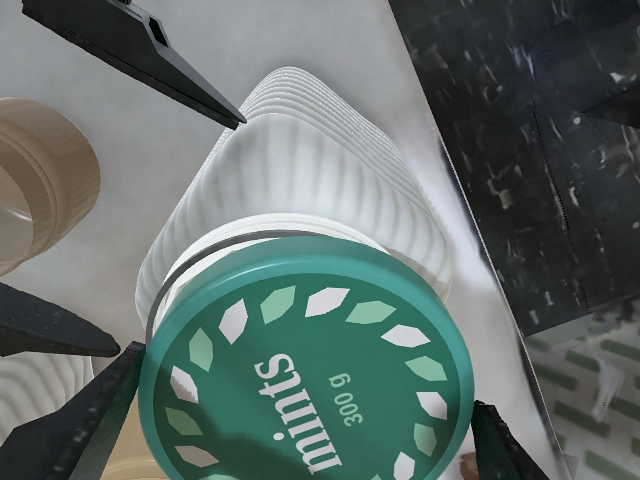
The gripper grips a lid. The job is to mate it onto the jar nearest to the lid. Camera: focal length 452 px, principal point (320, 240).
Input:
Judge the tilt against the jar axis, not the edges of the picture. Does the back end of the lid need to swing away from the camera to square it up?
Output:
Yes

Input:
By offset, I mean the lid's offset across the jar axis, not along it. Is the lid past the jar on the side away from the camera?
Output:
No

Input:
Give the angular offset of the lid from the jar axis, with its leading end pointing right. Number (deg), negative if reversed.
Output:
-2

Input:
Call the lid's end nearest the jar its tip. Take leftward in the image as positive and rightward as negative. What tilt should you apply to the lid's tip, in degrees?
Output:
-2°

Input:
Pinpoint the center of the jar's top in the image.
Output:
(286, 357)

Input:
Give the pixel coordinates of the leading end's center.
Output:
(308, 382)

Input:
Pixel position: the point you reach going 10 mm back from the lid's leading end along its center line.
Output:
(308, 406)

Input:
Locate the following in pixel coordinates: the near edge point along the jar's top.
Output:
(291, 230)

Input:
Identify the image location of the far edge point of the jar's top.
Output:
(282, 453)

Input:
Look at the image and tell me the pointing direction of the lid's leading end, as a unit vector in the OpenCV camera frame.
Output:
[-0.05, -0.33, 0.94]

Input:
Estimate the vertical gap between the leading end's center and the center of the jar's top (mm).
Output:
11.1

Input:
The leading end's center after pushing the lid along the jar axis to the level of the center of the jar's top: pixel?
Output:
(308, 356)

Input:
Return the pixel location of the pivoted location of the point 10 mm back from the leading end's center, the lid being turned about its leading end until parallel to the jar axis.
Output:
(307, 410)

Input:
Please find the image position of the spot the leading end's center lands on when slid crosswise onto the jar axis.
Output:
(284, 383)
